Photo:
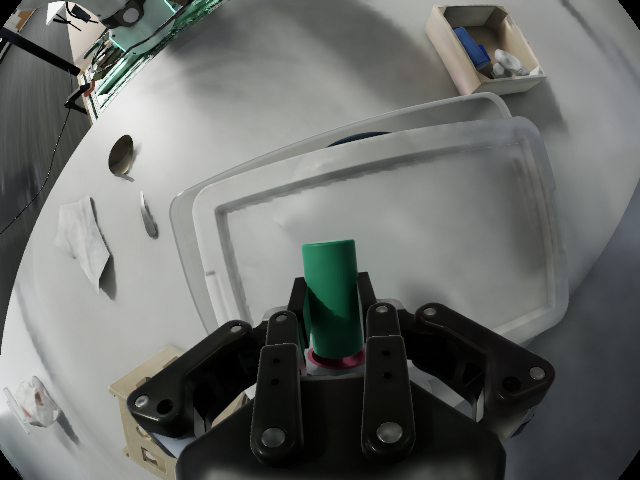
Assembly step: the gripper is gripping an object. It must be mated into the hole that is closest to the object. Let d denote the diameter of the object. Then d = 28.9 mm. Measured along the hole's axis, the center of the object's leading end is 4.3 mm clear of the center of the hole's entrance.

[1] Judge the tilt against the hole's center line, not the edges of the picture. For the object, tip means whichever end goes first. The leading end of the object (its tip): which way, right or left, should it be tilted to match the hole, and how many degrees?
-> Left, 6.4°
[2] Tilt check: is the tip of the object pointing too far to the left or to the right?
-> right
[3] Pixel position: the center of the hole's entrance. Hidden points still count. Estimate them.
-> (338, 354)
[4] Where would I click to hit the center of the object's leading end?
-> (338, 347)
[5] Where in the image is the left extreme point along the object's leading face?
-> (313, 349)
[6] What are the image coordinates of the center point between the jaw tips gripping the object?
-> (333, 291)
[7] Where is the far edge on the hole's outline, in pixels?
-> (338, 343)
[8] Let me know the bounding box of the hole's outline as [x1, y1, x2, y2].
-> [311, 344, 364, 367]
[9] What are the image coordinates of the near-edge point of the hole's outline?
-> (337, 367)
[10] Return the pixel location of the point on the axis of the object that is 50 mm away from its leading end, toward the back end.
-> (329, 262)
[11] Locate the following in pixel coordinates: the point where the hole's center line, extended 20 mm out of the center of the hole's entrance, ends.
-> (339, 322)
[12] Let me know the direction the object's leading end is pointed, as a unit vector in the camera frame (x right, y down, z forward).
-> [0.10, 0.99, 0.03]
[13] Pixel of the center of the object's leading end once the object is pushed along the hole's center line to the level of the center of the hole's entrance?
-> (338, 354)
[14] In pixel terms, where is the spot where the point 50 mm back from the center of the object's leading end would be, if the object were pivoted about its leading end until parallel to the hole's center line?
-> (340, 262)
